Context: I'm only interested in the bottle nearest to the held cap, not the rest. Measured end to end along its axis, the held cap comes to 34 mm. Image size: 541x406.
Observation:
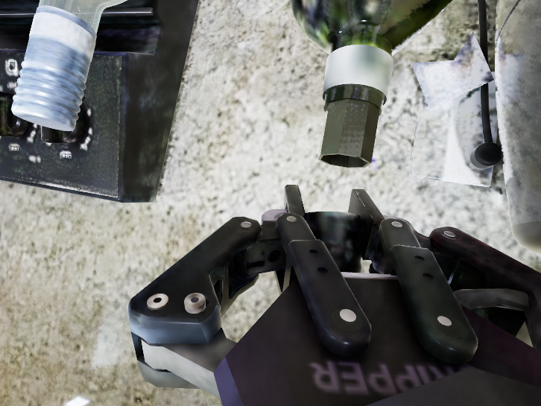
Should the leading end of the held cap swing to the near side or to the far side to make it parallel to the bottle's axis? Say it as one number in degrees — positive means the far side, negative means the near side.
-5

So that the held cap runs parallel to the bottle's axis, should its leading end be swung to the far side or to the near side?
Near side

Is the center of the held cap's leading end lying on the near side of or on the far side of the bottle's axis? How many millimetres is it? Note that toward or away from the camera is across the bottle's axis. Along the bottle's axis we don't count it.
Far side, 8.2 mm

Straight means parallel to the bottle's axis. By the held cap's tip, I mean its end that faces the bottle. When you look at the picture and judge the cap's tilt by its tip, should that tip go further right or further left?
The tip should go further right.
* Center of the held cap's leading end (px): [328, 216]
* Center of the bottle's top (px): [343, 161]
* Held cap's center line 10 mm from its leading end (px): [328, 236]
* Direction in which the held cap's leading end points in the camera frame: [0.04, -0.98, 0.20]
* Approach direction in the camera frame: [0.18, -0.98, 0.08]
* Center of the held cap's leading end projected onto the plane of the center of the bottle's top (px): [337, 164]
